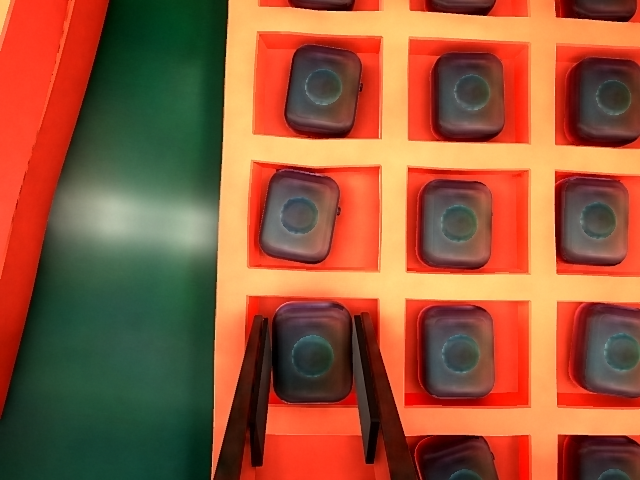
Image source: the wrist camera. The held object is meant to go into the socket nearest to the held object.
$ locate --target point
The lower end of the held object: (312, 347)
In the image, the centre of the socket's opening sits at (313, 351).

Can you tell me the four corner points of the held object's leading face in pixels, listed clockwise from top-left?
(273, 300), (350, 299), (351, 394), (274, 395)

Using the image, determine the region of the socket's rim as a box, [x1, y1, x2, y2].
[244, 295, 380, 407]

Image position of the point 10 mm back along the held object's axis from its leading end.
(312, 354)

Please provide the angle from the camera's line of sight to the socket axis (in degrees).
14.3

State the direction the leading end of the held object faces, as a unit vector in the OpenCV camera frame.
[-0.02, -0.02, 1.00]

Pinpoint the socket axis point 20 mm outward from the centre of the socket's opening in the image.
(313, 362)

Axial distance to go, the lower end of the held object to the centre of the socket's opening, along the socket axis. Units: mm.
Unclear when looking along the axis: probably 0 to 14 mm. A look from the side would help.

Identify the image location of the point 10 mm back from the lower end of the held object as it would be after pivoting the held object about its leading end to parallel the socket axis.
(312, 353)

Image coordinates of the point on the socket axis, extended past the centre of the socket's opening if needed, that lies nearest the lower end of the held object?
(313, 352)

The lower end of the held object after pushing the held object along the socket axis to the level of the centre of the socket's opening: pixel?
(312, 346)

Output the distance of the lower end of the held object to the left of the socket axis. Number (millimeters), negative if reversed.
0

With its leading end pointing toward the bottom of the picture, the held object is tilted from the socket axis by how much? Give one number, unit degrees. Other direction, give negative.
-4.0

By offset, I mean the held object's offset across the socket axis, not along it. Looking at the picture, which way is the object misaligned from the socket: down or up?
Up

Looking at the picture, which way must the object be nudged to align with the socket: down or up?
Down

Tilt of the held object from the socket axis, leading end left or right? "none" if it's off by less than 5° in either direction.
none

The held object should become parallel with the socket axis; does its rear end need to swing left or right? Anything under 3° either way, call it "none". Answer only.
none
